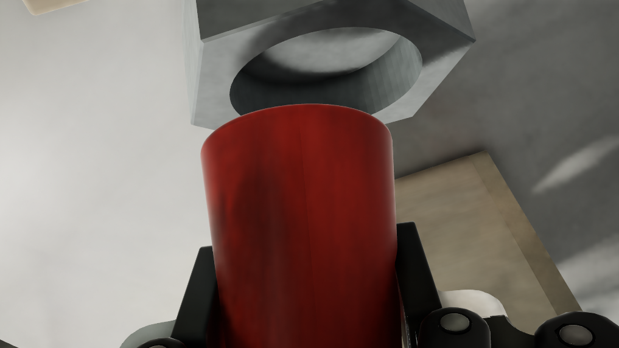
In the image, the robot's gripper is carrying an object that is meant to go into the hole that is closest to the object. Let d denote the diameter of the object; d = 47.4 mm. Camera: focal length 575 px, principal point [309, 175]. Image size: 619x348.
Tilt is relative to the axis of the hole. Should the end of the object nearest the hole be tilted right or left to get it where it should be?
left
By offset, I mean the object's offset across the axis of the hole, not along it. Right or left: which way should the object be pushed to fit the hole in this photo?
It should be pushed to the right.
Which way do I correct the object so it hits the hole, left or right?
right
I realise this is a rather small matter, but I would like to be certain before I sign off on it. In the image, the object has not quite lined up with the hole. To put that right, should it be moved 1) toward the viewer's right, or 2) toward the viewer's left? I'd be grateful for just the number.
1
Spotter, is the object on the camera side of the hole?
Yes
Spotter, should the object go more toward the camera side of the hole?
No
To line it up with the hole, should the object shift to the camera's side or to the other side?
the other side
